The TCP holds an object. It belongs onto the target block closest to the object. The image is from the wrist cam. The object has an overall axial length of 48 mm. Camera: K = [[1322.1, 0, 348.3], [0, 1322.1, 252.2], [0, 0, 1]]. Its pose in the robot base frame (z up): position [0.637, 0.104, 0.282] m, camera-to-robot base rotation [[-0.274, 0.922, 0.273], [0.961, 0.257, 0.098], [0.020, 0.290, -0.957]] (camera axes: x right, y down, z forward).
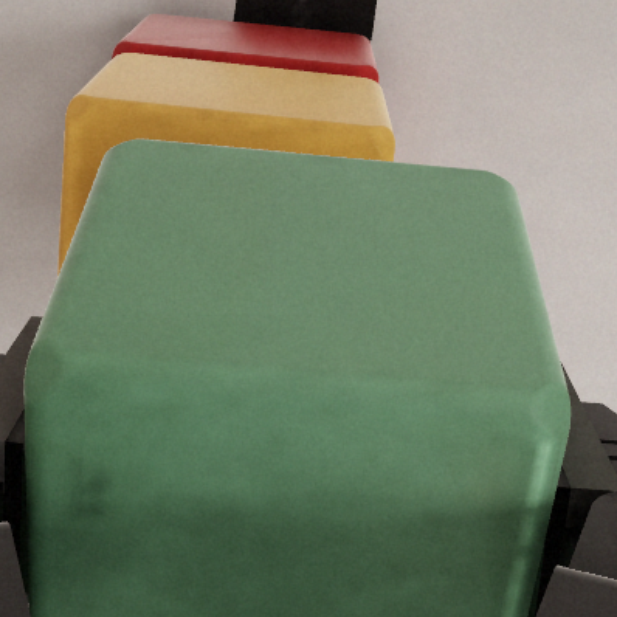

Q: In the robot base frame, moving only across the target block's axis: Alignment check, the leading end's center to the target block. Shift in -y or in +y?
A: -y

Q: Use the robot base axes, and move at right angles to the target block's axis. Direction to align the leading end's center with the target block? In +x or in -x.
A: +x

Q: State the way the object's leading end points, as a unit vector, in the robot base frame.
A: [-0.21, -0.04, -0.98]

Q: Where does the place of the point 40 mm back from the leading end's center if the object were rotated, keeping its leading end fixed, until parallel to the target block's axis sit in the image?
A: [290, 463]

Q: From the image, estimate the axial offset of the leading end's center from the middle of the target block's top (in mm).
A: 30 mm

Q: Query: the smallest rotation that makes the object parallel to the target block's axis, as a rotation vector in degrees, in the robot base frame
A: [2, -12, 0]

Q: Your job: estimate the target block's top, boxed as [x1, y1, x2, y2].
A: [50, 99, 396, 434]

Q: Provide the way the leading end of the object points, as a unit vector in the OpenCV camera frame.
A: [0.00, -0.49, 0.87]

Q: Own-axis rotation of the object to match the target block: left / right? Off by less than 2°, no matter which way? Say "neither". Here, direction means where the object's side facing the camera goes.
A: neither

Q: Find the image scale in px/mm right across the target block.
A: 6.8

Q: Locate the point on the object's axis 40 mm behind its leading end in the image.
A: [284, 538]

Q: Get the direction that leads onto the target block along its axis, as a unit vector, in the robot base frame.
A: [0.00, 0.00, -1.00]

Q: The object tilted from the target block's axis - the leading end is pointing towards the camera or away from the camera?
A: towards

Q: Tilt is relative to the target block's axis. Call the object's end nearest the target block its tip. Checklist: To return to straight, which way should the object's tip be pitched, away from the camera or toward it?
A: The tip should be pitched 12° away from the camera.

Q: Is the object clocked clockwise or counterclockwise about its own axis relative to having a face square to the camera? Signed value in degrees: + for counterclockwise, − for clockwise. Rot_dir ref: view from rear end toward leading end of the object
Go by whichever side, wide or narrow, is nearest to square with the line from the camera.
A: -2

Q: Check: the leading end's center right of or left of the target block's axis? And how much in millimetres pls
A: right, 12 mm

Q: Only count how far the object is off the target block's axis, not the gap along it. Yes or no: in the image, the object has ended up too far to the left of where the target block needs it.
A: No

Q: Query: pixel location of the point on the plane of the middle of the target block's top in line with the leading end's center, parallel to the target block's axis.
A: [300, 251]

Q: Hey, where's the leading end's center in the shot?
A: [297, 322]

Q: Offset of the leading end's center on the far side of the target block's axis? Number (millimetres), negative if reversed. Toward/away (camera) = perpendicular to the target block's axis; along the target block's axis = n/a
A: -5

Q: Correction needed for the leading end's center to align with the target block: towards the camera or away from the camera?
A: away
